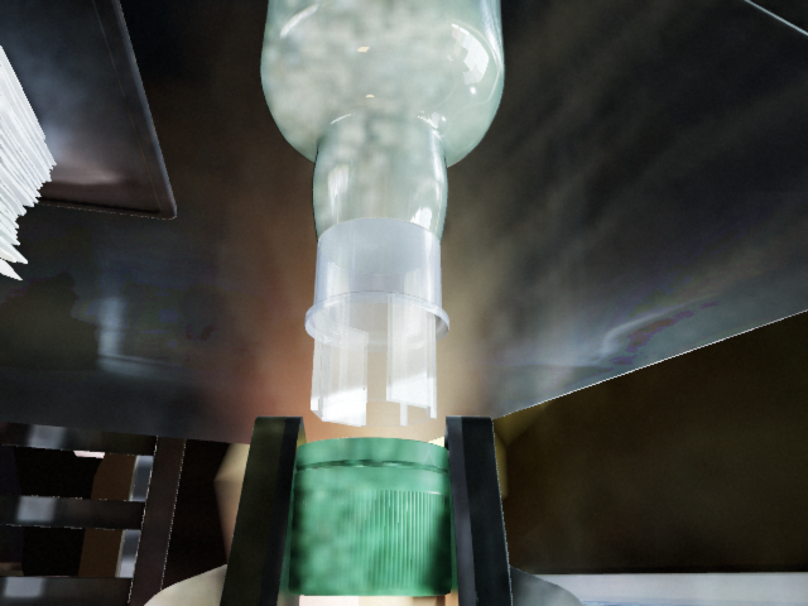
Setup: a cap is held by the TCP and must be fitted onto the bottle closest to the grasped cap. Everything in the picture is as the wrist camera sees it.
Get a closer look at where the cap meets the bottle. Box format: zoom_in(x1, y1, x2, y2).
zoom_in(250, 336, 520, 606)
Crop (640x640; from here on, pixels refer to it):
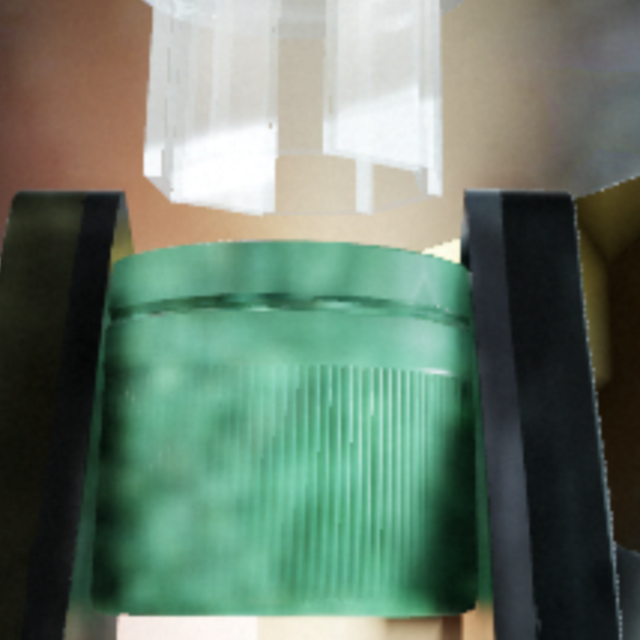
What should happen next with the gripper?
Shift the cap 2.7 mm toward the viewer. Then slide it straight on.
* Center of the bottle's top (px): (296, 185)
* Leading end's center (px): (290, 276)
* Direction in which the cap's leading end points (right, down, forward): [0.00, -0.92, 0.39]
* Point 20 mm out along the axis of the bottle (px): (288, 498)
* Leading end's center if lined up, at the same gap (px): (294, 269)
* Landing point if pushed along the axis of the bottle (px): (292, 193)
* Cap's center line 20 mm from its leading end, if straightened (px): (282, 596)
